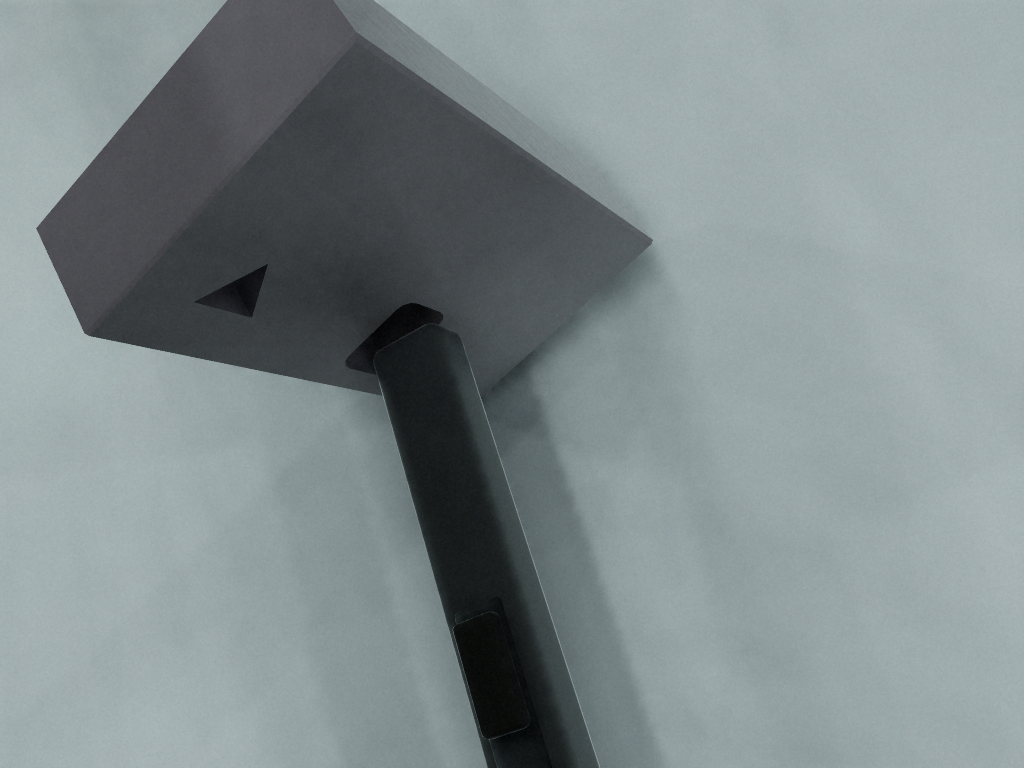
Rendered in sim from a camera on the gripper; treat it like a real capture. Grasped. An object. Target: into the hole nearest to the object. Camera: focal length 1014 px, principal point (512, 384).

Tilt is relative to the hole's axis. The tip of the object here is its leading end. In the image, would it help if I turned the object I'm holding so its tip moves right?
No
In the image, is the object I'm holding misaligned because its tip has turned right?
Yes
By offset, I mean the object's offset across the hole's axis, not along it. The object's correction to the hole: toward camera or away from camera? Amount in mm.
Away from camera, 3 mm.
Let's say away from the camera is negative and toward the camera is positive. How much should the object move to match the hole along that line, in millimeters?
-3 mm
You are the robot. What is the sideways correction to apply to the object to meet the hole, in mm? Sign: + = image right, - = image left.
-3 mm
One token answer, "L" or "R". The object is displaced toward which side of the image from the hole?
R
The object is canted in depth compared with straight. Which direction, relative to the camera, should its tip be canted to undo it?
Away from the camera
